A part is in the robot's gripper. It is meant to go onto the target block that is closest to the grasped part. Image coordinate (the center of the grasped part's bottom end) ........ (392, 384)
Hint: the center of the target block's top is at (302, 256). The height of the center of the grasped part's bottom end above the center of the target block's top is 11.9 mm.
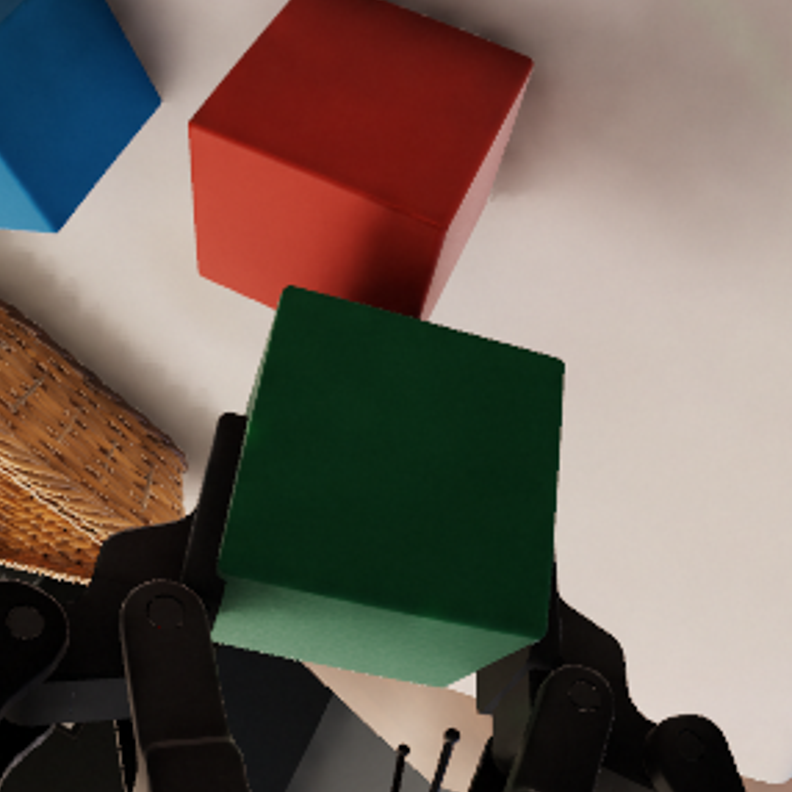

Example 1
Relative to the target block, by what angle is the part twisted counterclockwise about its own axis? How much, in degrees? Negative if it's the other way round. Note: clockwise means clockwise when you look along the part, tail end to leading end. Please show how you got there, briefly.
Across its leading end, its midline runs from (263, 350) to (515, 416)
Matched to the target block, that would run from (261, 359) to (521, 408)
So it's rolled about 7° clockwise
So: -7

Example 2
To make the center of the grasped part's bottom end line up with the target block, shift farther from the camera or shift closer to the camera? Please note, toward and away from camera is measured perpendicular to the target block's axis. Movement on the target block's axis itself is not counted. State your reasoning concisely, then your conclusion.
Leading end at (392, 384), target block at (302, 256)
Gap along the axis ≈ 11.9 mm
Pushed straight on, it lands at (416, 335)
Its miss has a component of 13.4 px farther from the camera
Scale that way ≈ 2.74 px/mm
Offset = 13.4 / 2.74 = 4.9 mm
So: closer

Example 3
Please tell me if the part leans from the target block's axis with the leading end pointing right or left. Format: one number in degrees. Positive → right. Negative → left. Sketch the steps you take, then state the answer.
Leading end at (392, 384)
30 mm back along its center line: (368, 532)
If it were straight, that would be at (323, 519)
The difference has a component of 45.0 px right
At about 5.7 px/mm, that's 45.0 / 5.7 = 7.9 mm
Its tail end leans asin(7.9 / 30) = 15° that way, so its leading end points left
So: -15

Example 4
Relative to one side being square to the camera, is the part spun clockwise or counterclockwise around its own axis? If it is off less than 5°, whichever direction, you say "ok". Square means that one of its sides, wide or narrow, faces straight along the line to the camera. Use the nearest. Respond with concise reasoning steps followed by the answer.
Across its leading end, its midline runs from (263, 350) to (515, 416)
Square to the camera, that would run from (261, 363) to (523, 405)
So it's rolled about 11° clockwise
So: clockwise
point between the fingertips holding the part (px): (376, 468)
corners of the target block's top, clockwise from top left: (183, 120), (446, 230), (403, 371), (194, 277)
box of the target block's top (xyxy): [183, 120, 446, 371]
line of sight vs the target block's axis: 58°
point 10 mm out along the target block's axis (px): (278, 295)
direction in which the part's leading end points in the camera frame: [0.15, -0.86, 0.48]
